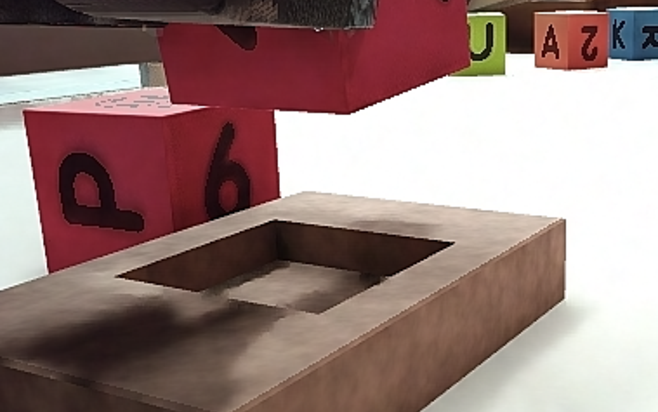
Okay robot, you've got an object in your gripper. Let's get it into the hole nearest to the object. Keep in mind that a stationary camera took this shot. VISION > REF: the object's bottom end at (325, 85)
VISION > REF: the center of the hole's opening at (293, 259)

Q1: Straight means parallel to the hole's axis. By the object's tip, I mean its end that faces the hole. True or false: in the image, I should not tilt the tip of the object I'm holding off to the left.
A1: False
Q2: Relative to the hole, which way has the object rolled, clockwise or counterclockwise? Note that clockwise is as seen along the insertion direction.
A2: clockwise
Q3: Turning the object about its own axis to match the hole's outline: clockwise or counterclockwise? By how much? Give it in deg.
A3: counterclockwise, 2 degrees
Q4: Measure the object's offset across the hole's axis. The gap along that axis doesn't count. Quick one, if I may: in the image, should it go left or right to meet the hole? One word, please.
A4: left
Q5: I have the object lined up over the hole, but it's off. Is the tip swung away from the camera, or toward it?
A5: Away from the camera.
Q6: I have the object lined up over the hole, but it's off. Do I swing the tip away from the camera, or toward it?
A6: Toward the camera.
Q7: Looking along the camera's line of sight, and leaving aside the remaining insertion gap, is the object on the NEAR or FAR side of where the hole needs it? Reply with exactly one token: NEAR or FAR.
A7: FAR
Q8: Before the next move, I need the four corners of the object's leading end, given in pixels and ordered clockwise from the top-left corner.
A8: (169, 104), (308, 62), (472, 66), (348, 116)
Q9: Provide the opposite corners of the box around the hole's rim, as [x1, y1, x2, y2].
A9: [112, 219, 457, 314]
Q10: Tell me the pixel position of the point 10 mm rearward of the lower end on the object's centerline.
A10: (320, 42)
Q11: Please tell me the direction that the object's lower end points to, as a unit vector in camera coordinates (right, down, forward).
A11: [0.08, 0.92, 0.39]
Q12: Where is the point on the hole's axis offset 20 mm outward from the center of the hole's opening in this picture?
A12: (286, 173)
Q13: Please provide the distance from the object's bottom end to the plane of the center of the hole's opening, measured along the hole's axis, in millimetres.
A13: 37.4 mm
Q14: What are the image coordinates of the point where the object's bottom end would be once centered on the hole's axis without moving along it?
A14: (280, 94)
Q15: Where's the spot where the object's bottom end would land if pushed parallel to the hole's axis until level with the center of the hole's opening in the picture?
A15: (335, 238)
